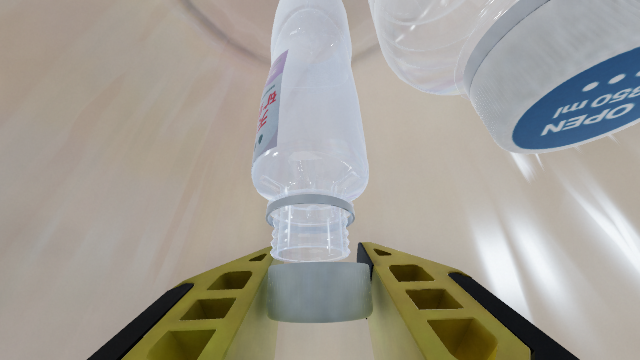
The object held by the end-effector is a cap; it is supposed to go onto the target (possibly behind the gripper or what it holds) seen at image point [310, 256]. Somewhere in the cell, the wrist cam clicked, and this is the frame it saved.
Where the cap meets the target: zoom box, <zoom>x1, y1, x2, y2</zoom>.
<zoom>230, 190, 400, 360</zoom>
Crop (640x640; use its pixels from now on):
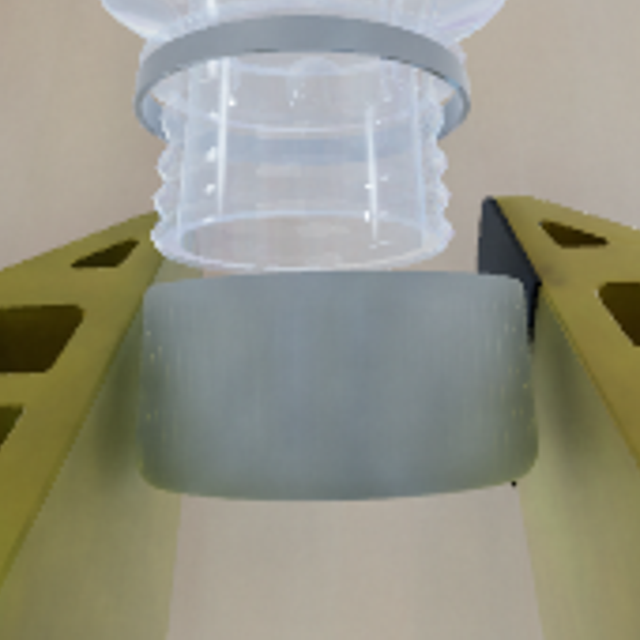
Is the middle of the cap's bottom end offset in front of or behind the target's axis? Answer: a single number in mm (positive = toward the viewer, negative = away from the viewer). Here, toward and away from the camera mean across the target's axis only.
-0.6
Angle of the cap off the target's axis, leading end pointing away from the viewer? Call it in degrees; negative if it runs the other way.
-4
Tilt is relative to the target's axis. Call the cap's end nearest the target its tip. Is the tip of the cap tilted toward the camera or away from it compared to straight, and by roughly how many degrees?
Toward the camera, 4°
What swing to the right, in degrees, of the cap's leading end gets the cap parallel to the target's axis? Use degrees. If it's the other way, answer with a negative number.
0
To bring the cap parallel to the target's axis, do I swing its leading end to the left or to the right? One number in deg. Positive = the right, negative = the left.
0
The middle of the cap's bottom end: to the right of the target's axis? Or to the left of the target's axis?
right
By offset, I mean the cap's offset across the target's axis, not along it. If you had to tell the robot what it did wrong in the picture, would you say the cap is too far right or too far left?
I'd say it's too far right.
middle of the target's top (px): (302, 249)
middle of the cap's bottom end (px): (334, 289)
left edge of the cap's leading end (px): (148, 292)
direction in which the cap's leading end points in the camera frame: [-0.02, -0.89, 0.45]
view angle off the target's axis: 79°
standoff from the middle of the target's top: 3.5 mm
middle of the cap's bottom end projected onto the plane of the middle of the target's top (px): (334, 250)
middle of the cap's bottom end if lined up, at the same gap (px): (302, 288)
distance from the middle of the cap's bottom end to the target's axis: 3.1 mm
